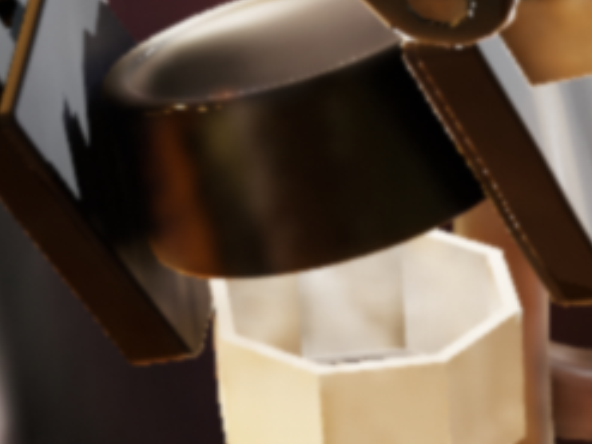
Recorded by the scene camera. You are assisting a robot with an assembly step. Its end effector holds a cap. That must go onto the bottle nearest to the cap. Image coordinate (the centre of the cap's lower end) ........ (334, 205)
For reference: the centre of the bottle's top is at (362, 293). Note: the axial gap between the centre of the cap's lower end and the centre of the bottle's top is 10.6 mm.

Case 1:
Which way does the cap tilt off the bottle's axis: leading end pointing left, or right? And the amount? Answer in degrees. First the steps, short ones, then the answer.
Leading end at (334, 205)
10 mm back along its center line: (304, 104)
If it were straight, that would be at (328, 107)
The difference has a component of 23.8 px left
At about 11.09 px/mm, that's 23.8 / 11.09 = 2.1 mm
Its back end leans asin(2.1 / 10) = 12° that way, so its leading end points right
=> right, 12°
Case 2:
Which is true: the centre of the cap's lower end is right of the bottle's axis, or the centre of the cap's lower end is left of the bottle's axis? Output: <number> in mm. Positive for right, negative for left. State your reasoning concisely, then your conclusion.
Leading end at (334, 205), bottle at (362, 293)
Gap along the axis ≈ 10.6 mm
Pushed straight on, it lands at (340, 305)
Its miss has a component of 22.4 px left
Scale that way ≈ 10.76 px/mm
Offset = 22.4 / 10.76 = 2.1 mm
=> -2.1
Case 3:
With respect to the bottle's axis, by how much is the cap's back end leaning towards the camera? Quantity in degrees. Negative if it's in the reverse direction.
-9
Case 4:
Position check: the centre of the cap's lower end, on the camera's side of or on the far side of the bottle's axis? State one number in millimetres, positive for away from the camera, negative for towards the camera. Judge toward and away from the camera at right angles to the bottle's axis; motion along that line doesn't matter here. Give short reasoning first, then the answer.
Leading end at (334, 205), bottle at (362, 293)
Gap along the axis ≈ 10.6 mm
Pushed straight on, it lands at (340, 305)
Its miss has a component of 11.5 px towards the camera
Scale that way ≈ 5.23 px/mm
Offset = 11.5 / 5.23 = 2.2 mm
=> -2.2
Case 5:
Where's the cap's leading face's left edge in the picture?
(150, 254)
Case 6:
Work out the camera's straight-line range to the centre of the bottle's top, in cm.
31.2 cm
